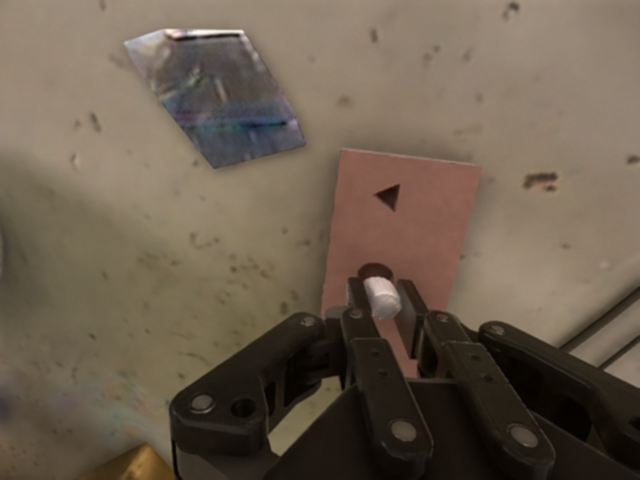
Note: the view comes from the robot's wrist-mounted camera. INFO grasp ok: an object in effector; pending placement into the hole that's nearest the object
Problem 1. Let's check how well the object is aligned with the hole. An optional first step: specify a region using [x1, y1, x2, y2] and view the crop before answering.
[330, 240, 430, 340]
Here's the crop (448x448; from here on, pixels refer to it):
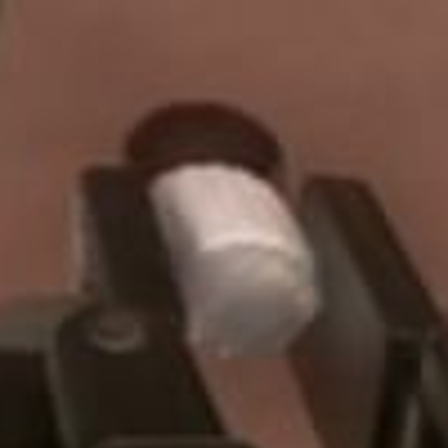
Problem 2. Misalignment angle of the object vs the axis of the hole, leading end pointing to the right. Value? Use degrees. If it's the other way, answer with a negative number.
-11.9
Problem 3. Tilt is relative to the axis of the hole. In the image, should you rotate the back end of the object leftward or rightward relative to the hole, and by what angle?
Leftward, 11.9°
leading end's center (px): (206, 230)
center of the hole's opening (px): (202, 168)
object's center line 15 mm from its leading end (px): (240, 292)
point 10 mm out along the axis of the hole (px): (204, 201)
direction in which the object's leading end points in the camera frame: [-0.08, -0.29, 0.95]
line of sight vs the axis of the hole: 23.1°
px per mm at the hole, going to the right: 8.1
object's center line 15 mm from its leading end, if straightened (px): (210, 292)
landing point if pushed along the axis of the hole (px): (201, 165)
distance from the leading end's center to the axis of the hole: 0.3 mm
